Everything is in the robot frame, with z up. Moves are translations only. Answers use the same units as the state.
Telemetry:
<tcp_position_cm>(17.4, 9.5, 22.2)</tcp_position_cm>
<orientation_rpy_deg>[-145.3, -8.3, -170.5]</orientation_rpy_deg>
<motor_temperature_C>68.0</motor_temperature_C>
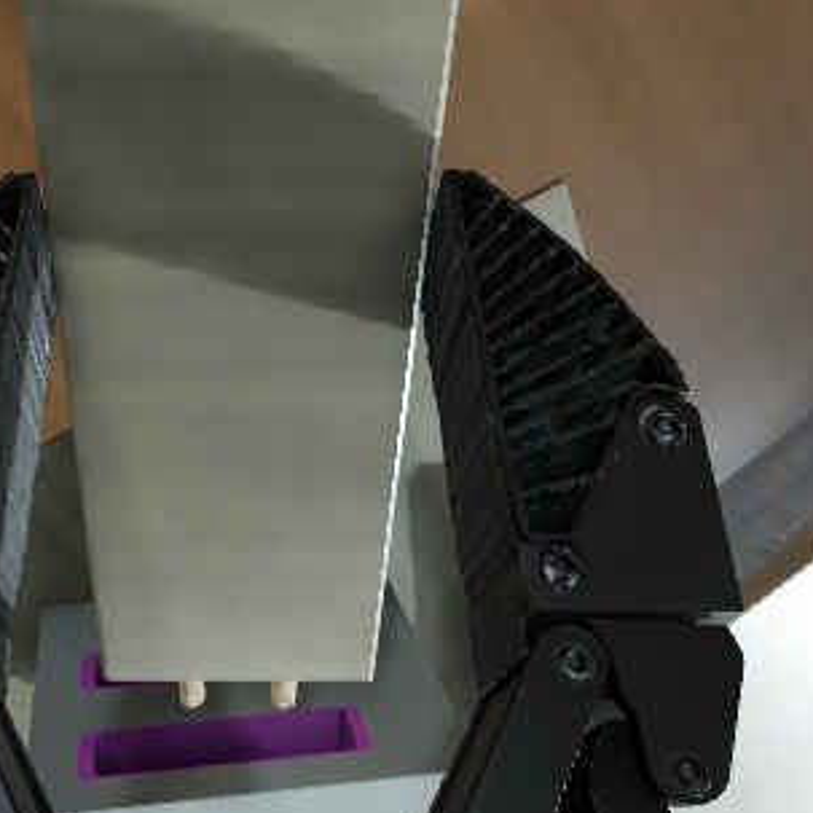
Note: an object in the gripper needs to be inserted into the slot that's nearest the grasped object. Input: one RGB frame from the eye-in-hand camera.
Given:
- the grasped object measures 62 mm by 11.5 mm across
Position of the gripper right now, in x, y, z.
(17.4, 9.5, 22.2)
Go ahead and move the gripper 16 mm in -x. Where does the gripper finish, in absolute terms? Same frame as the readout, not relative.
(15.8, 9.5, 22.2)
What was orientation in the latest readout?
[-145.3, -8.3, -170.5]
